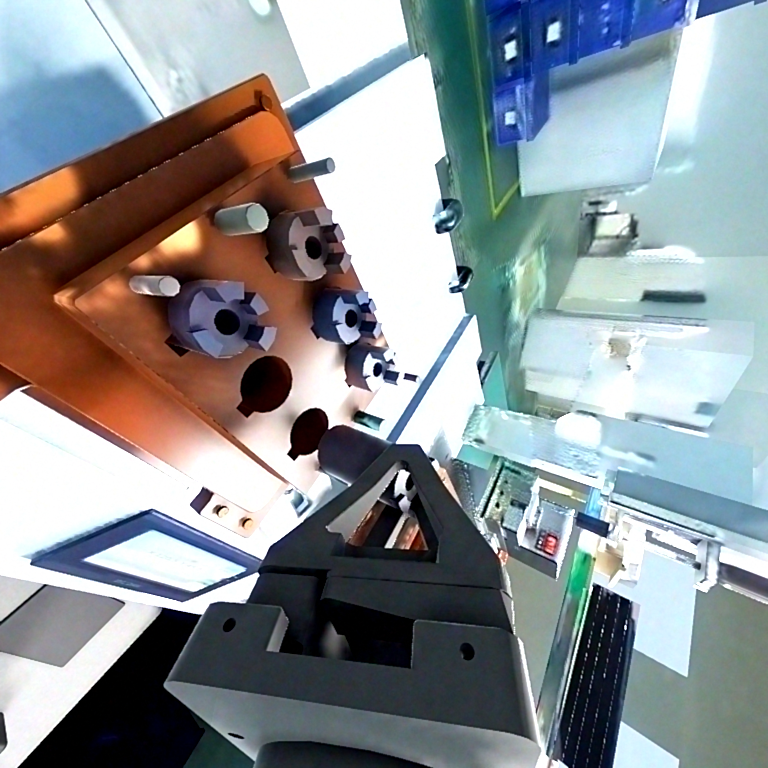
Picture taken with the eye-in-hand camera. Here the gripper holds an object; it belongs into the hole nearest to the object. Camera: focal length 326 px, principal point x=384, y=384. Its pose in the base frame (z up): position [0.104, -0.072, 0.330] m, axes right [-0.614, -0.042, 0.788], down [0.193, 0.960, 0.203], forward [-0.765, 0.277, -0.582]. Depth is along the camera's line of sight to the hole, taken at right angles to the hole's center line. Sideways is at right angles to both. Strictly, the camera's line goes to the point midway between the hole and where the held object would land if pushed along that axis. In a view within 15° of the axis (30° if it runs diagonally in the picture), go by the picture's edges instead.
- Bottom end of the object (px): x=335, y=447
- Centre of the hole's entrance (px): x=308, y=434
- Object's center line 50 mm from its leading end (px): x=408, y=479
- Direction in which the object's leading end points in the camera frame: [-0.79, -0.20, 0.58]
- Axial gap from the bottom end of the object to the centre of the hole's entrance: 16.2 mm
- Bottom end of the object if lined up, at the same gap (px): x=327, y=443
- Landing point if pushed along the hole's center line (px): x=316, y=438

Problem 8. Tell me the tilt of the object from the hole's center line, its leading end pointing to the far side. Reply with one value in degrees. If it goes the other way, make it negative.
0

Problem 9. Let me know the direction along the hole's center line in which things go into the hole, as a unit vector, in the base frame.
[0.00, 0.00, -1.00]

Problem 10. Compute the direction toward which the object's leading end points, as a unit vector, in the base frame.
[0.00, 0.00, -1.00]

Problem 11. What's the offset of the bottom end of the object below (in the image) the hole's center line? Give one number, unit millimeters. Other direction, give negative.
+0.3

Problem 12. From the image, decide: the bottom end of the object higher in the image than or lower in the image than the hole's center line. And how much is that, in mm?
Lower, 0.3 mm

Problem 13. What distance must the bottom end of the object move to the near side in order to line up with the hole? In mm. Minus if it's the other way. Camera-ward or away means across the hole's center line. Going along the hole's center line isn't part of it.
+7.1

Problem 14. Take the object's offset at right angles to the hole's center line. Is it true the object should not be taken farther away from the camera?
Yes
